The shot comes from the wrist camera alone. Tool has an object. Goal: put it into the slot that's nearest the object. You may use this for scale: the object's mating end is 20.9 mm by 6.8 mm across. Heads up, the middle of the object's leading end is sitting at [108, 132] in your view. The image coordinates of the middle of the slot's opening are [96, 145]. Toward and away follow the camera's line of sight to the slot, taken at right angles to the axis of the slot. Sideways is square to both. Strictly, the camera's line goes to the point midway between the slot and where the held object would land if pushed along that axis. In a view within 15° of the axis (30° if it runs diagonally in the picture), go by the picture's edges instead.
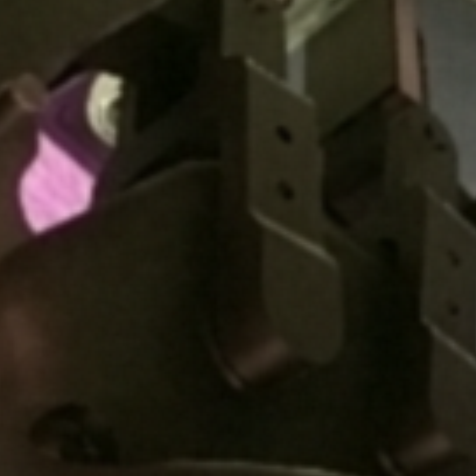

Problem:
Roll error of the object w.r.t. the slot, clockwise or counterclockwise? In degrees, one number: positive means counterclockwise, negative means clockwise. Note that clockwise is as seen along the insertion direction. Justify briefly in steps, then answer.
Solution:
Across its leading end, its midline runs from [89, 119] to [127, 145]
Matched to the slot, that would run from [90, 116] to [126, 148]
So it's rolled about 12° counterclockwise
=> +12
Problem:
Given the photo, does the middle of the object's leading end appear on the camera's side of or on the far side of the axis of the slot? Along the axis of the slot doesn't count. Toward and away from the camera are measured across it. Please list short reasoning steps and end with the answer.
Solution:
Leading end at [108, 132], slot at [96, 145]
Gap along the axis ≈ 0.8 mm
Pushed straight in, it lands at [106, 134]
Its miss has a component of 14.8 px away from the camera
Scale that way ≈ 2.93 px/mm
Offset = 14.8 / 2.93 = 5.1 mm
=> Far side
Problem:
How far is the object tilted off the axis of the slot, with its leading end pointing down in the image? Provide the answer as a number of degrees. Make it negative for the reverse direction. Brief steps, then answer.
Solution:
Leading end at [108, 132]
10 mm back along its center line: [136, 108]
If it were straight, that would be at [136, 107]
The difference has a component of 0.6 px down in the image
At about 4.78 px/mm, that's 0.6 / 4.78 = 0.1 mm
Its tail end leans asin(0.1 / 10) = 1° that way, so its leading end points up in the image
=> -1
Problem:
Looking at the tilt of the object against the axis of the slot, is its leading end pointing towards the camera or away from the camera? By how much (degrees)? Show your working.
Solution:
If it were straight, the object would be seen about 52° from end-on
It's seen about 51° from end-on
Its tail end leans 52 - 51 = 1° towards the camera, so its leading end points away from the camera
=> 1° away
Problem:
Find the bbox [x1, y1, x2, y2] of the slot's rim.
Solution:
[52, 103, 139, 188]
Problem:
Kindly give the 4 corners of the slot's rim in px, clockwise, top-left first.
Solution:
[64, 103], [139, 168], [128, 188], [52, 122]
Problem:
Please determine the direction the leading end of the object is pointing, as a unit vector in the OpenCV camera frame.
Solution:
[-0.57, 0.50, 0.65]
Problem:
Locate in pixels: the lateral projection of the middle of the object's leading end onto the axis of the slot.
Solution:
[98, 143]
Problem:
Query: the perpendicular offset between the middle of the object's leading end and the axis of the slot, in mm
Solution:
5.1
